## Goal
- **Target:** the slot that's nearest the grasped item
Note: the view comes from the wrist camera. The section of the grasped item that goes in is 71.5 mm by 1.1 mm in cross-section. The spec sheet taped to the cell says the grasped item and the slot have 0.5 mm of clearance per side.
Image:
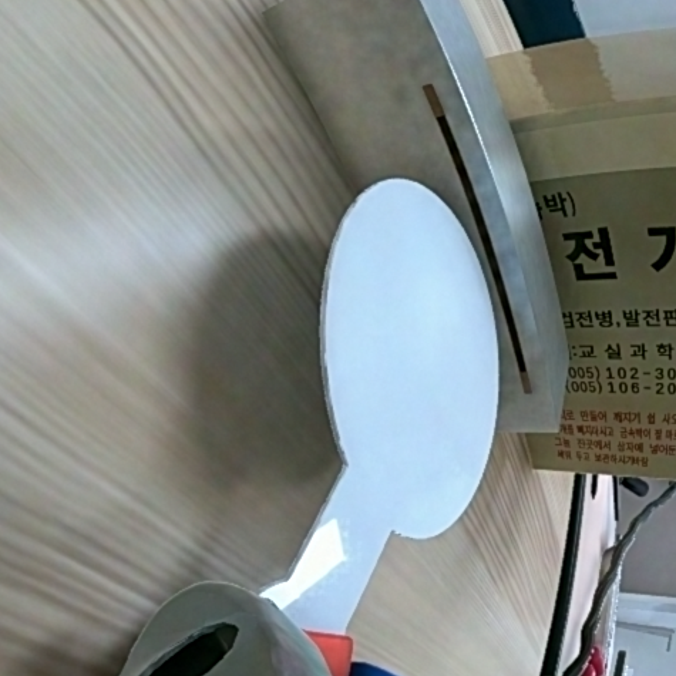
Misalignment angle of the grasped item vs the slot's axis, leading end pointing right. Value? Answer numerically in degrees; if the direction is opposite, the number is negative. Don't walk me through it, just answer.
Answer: 0
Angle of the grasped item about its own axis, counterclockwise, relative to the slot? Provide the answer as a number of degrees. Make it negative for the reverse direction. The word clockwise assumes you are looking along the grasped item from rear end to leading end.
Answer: 1
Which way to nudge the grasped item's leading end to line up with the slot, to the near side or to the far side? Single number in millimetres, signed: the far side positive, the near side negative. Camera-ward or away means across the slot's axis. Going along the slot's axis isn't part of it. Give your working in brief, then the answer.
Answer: Leading end at (476, 261), slot at (491, 255)
Gap along the axis ≈ 2.7 mm
Pushed straight in, it lands at (478, 256)
Its miss has a component of 5.7 px to the far side
Scale that way ≈ 3.45 px/mm
Offset = 5.7 / 3.45 = 1.7 mm
Final answer: -1.7
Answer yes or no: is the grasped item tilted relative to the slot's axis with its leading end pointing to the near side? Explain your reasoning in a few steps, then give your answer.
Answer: If it were straight, the grasped item would be seen about 29° from end-on
It's seen about 36° from end-on
Its rear end leans 36 - 29 = 7° to the far side, so its leading end points to the near side
Final answer: yes
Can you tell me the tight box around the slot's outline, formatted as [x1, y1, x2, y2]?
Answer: [437, 116, 525, 372]
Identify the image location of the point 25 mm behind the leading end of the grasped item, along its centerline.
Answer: (450, 323)
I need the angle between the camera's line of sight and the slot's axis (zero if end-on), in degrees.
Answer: 28
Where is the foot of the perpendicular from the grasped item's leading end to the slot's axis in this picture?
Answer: (489, 260)
